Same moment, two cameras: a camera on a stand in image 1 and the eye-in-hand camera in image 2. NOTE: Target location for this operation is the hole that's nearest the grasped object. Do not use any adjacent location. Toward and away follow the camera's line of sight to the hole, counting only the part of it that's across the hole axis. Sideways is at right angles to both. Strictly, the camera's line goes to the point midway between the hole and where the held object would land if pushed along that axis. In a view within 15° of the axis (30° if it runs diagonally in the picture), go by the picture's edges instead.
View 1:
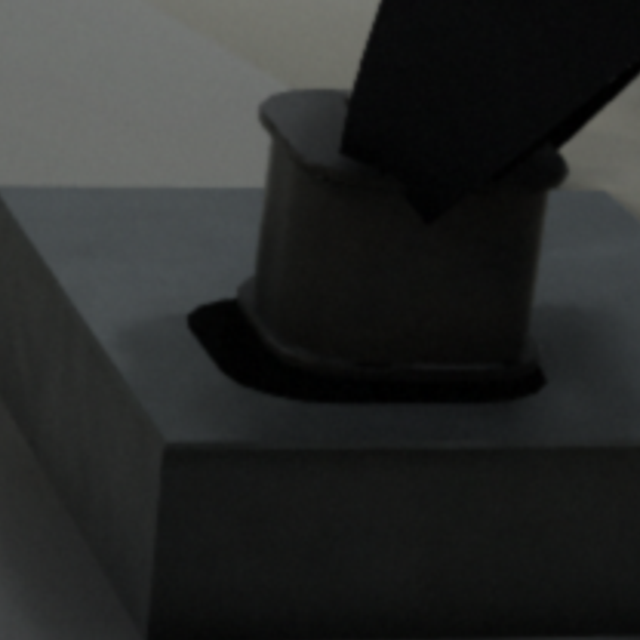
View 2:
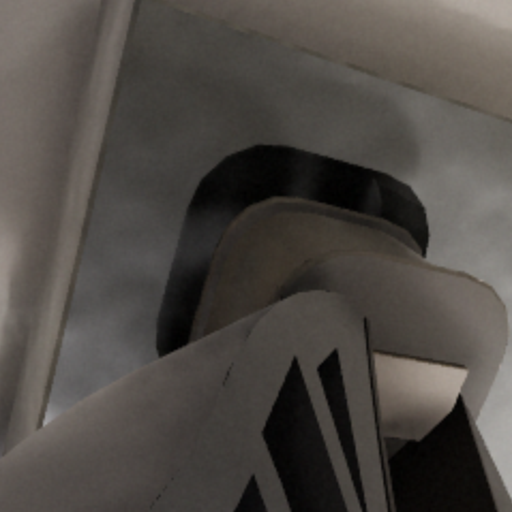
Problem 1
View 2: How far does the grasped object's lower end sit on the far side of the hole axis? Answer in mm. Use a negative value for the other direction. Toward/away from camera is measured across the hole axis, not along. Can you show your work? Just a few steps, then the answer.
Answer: View 2: leading end at [306, 314], hole at [297, 289]
View 1: leading end at [387, 331], hole at [364, 348]
Let g be the gap along the axis, d the offset away from view 2's camera, and s the offset downward in view 2
s ≈ 1.5 mm
In view 2 it looks 2.9 mm out along the axis: 0.5 g + 0.86 d - 0.01 s = 2.9
In view 1 it looks 1.9 mm out along the axis: 0.95 g + 0.3 d - 0.06 s = 1.9
Solving: g = 1.3 mm, d = 2.7 mm
Answer: 2.7
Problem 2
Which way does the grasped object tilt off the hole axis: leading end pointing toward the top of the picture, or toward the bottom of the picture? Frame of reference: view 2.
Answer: up
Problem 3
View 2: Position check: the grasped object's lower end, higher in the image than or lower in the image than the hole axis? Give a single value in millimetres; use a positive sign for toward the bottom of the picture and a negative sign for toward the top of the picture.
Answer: 1.5
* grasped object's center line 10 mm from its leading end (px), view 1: [399, 233]
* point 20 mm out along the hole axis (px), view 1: [383, 147]
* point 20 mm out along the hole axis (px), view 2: [373, 358]
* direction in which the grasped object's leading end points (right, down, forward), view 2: [-0.32, -0.41, 0.86]
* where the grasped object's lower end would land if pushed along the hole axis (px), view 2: [302, 311]
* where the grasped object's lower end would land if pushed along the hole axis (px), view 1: [385, 343]
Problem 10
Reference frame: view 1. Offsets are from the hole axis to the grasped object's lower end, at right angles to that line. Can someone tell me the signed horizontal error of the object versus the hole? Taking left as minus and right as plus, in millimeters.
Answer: +2.0 mm
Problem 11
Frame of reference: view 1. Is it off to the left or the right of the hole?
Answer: right
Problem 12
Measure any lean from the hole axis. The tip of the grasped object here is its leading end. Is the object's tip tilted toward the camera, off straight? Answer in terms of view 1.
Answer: No.
